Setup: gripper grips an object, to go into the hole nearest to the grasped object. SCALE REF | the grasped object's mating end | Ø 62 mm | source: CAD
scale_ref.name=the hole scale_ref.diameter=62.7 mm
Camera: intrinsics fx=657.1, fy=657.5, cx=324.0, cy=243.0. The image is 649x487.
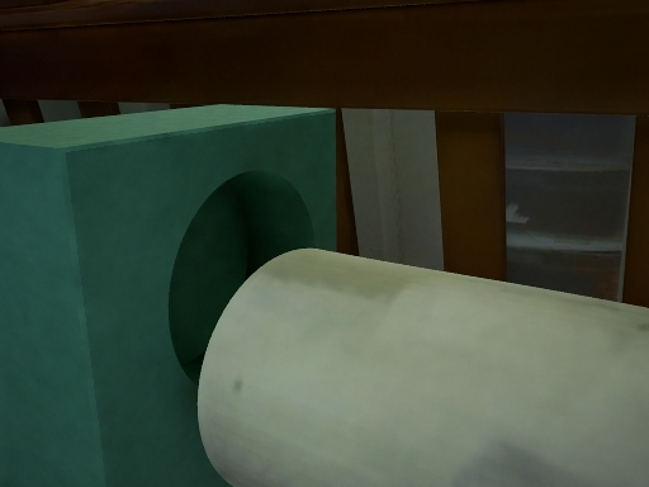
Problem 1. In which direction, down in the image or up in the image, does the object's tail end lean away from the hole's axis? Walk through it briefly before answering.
Leading end at (293, 368)
50 mm back along its center line: (473, 431)
If it were straight, that would be at (485, 425)
The difference has a component of 7.1 px down in the image
At about 4.91 px/mm, that's 7.1 / 4.91 = 1.4 mm
Its tail end leans asin(1.4 / 50) = 2° that way, so its leading end points up in the image
So: down
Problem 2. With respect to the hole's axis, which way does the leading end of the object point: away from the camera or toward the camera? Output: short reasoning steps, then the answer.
Leading end at (293, 368)
50 mm back along its center line: (473, 431)
If it were straight, that would be at (485, 425)
The difference has a component of 9.0 px toward the camera
At about 1.38 px/mm, that's 9.0 / 1.38 = 6.5 mm
Its tail end leans asin(6.5 / 50) = 7° that way, so its leading end points away from the camera
So: away
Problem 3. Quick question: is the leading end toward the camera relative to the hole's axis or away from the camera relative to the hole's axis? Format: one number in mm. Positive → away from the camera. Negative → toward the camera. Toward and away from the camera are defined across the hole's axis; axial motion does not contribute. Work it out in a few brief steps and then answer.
Leading end at (293, 368), hole at (252, 283)
Gap along the axis ≈ 21.1 mm
Pushed straight in, it lands at (229, 350)
Its miss has a component of 4.4 px toward the camera
Scale that way ≈ 2.24 px/mm
Offset = 4.4 / 2.24 = 2.0 mm
So: -2.0
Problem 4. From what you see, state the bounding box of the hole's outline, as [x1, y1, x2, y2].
[168, 170, 315, 396]
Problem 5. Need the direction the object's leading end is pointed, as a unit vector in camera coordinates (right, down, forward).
[-0.76, -0.13, 0.63]
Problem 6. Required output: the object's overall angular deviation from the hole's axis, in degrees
8°
